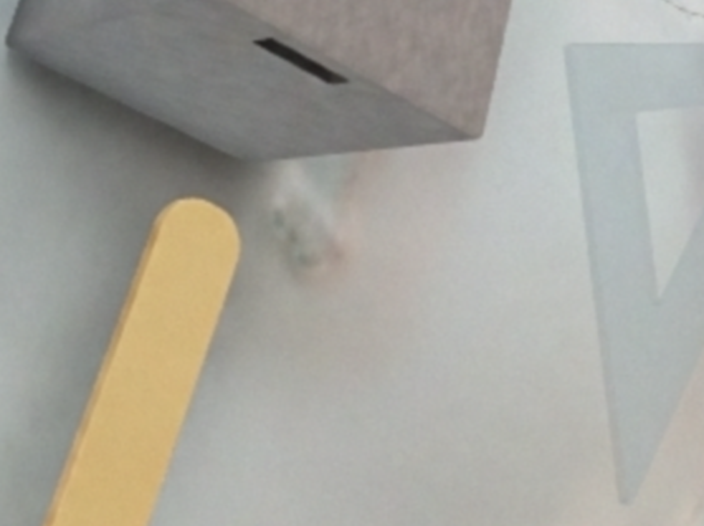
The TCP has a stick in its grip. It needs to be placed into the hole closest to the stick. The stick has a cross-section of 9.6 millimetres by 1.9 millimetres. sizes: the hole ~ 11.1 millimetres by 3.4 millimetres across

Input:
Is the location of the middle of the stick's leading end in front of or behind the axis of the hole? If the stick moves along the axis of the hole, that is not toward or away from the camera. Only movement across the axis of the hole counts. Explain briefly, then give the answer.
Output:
Leading end at (209, 205), hole at (301, 61)
Gap along the axis ≈ 15.0 mm
Pushed straight in, it lands at (248, 69)
Its miss has a component of 21.4 px away from the viewer
Scale that way ≈ 3.21 px/mm
Offset = 21.4 / 3.21 = 6.7 mm
=> behind

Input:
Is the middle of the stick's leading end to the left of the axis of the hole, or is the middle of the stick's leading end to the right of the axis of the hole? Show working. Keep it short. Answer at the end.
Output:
Leading end at (209, 205), hole at (301, 61)
Gap along the axis ≈ 15.0 mm
Pushed straight in, it lands at (248, 69)
Its miss has a component of 50.0 px to the left
Scale that way ≈ 9.75 px/mm
Offset = 50.0 / 9.75 = 5.1 mm
=> left

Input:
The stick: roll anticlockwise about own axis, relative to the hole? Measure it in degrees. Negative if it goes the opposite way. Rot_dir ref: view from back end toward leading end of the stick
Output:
3

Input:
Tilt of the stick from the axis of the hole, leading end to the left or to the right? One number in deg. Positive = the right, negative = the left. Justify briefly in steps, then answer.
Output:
Leading end at (209, 205)
20 mm back along its center line: (141, 397)
If it were straight, that would be at (153, 401)
The difference has a component of 12.8 px to the left
At about 10.45 px/mm, that's 12.8 / 10.45 = 1.2 mm
Its back end leans asin(1.2 / 20) = 3° that way, so its leading end points to the right
=> 3

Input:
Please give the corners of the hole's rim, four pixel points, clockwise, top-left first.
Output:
(250, 41), (271, 37), (352, 81), (330, 85)

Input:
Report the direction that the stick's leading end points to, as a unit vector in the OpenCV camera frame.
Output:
[0.29, -0.87, 0.40]

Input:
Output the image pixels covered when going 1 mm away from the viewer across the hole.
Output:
3.3

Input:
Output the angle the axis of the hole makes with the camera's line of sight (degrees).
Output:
70 degrees
